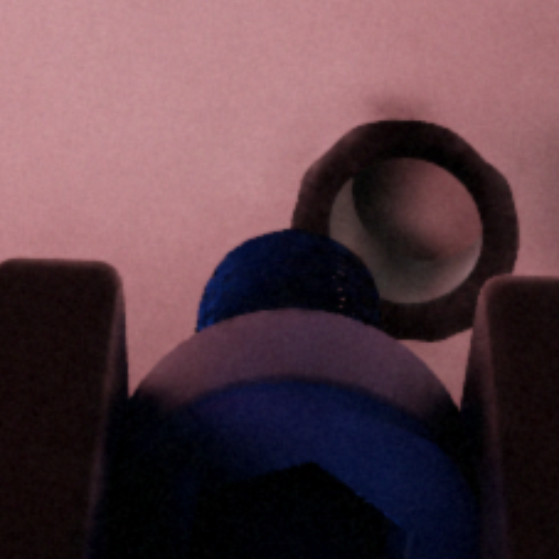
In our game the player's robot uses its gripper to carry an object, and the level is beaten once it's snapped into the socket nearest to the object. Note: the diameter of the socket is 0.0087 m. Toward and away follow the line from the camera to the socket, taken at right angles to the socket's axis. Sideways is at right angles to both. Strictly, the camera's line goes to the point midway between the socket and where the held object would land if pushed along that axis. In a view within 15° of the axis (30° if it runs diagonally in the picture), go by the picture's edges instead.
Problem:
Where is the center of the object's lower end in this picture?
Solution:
(290, 313)
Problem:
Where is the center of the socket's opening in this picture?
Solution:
(404, 233)
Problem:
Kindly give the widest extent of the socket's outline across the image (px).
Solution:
155 px
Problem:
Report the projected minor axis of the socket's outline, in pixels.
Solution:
147 px
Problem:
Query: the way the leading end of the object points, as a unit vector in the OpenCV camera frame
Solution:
[0.05, -0.24, 0.97]
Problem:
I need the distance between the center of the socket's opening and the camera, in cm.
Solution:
11.4 cm
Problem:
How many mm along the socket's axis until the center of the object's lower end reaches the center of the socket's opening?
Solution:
26.4 mm
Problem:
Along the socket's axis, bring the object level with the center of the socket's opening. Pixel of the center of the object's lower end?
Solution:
(369, 178)
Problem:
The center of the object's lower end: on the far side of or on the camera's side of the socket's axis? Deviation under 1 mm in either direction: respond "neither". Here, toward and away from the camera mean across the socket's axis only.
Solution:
camera's side
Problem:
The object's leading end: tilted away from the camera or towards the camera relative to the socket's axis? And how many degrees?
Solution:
away, 5 deg
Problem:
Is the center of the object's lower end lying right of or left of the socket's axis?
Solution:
left
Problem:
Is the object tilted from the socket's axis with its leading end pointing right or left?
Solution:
left
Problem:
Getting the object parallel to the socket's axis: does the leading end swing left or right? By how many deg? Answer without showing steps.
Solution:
right, 9 deg
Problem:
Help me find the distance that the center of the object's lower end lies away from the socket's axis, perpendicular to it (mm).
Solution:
3.8 mm
